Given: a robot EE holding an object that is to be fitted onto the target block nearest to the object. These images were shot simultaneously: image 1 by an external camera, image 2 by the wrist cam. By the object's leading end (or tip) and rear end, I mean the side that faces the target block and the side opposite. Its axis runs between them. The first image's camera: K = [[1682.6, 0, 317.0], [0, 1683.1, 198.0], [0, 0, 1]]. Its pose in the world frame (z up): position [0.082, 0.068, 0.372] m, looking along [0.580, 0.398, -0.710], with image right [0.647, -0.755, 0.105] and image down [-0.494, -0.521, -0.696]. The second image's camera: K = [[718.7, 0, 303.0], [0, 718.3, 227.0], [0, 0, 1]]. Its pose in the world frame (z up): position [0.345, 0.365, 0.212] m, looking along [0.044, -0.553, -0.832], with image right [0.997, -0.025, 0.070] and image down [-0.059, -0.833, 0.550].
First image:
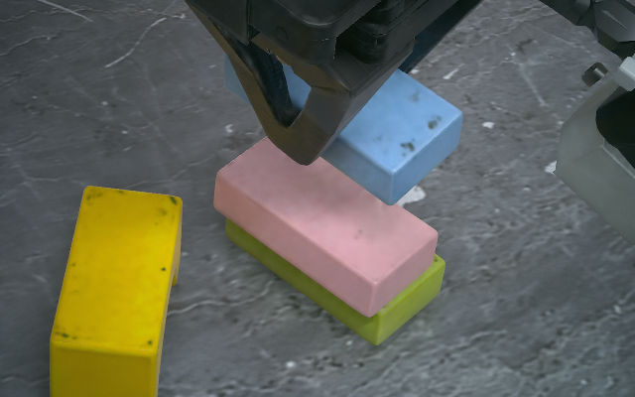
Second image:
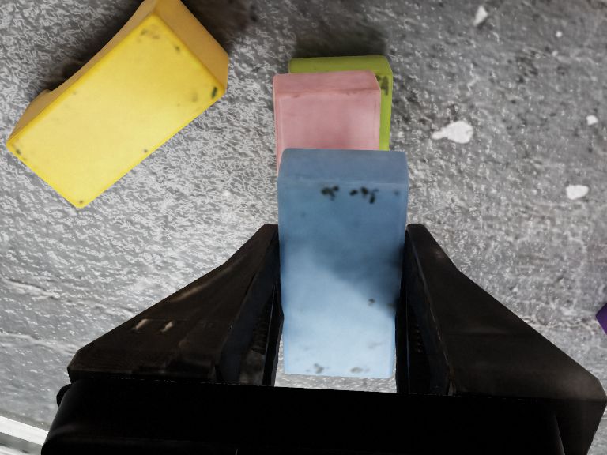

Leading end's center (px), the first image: [339, 117]
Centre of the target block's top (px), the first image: [326, 201]
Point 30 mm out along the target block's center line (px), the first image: [338, 124]
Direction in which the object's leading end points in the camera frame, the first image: [-0.03, 0.60, 0.80]
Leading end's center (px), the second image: [341, 251]
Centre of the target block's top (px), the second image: [328, 187]
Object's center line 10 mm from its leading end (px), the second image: [340, 276]
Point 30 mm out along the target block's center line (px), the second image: [340, 246]
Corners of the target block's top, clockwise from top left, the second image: [273, 93], [382, 88], [375, 267], [282, 273]
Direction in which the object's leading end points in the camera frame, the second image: [0.08, -0.58, 0.81]
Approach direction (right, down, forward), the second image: [-0.07, -0.55, 0.83]
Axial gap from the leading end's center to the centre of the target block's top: 33 mm
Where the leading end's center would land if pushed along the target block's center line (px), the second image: [328, 187]
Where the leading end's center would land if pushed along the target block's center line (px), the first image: [326, 200]

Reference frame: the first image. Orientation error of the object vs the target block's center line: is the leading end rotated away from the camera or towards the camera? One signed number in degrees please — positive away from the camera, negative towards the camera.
8

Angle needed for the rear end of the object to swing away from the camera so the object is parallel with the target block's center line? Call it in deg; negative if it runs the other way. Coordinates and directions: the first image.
8

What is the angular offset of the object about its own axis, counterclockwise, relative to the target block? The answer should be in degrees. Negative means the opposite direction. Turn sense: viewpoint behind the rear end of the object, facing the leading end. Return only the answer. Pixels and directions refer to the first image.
-1
